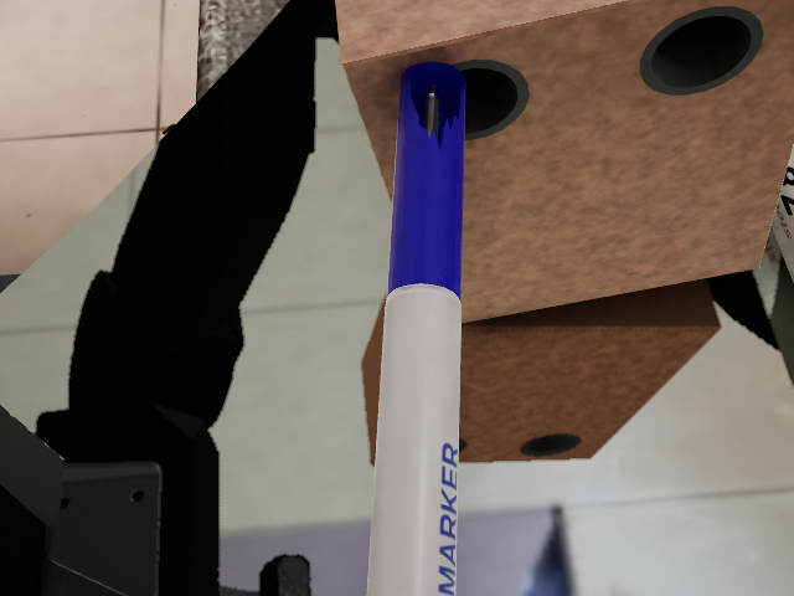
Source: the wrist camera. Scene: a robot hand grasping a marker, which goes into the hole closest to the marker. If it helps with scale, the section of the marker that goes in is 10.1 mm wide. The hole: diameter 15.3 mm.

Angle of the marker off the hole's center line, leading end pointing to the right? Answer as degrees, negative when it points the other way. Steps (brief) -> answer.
Leading end at [432, 82]
50 mm back along its center line: [420, 380]
If it were straight, that would be at [480, 373]
The difference has a component of 61.0 px to the left
At about 7.73 px/mm, that's 61.0 / 7.73 = 7.9 mm
Its tail end leans asin(7.9 / 50) = 9° that way, so its leading end points to the right
Final answer: 9
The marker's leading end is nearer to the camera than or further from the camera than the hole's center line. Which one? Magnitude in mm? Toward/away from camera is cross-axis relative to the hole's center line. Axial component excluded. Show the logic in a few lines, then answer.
Leading end at [432, 82], hole at [470, 102]
Gap along the axis ≈ 0.9 mm
Pushed straight in, it lands at [432, 77]
Its miss has a component of 31.4 px nearer to the camera
Scale that way ≈ 4.28 px/mm
Offset = 31.4 / 4.28 = 7.3 mm
Final answer: 7.3 mm nearer
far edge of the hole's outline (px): [475, 132]
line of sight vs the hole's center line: 49°
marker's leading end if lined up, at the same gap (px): [471, 106]
